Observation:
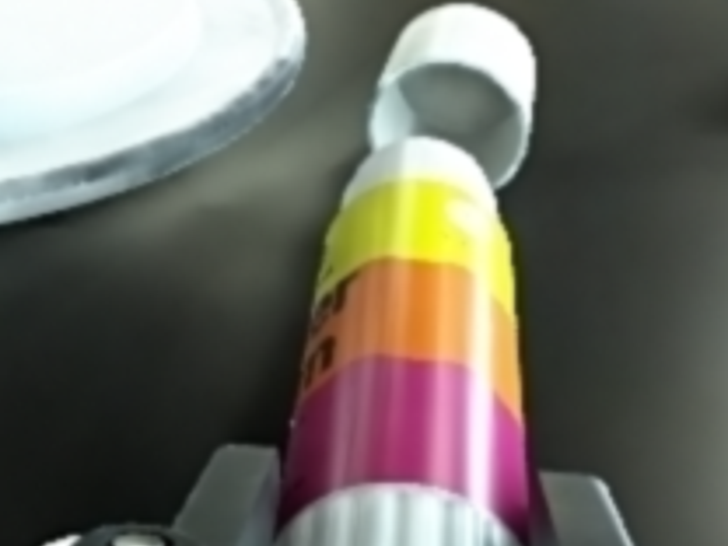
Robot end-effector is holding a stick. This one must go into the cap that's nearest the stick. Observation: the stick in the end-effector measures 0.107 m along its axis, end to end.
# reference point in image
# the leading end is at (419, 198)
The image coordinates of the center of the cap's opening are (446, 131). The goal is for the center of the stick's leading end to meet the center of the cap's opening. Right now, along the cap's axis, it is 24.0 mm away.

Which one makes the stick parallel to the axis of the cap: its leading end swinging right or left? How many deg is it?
Right, 6°
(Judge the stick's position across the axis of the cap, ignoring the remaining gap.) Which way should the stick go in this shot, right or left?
It should go right.
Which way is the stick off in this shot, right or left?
It's off to the left.
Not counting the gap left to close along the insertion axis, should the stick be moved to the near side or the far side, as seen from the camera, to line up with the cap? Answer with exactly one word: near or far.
near
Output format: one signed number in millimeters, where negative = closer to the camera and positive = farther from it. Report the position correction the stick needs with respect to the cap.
-1.9
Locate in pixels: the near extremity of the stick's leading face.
(436, 138)
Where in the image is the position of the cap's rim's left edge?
(373, 111)
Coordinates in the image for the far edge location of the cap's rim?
(428, 195)
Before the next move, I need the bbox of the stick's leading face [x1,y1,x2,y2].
[350, 136, 489, 258]
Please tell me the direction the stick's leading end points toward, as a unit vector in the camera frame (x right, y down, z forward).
[0.09, -0.44, 0.89]
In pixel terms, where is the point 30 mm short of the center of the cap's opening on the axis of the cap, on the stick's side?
(425, 208)
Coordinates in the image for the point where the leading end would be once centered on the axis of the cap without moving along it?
(430, 191)
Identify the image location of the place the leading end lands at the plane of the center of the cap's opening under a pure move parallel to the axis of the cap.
(436, 138)
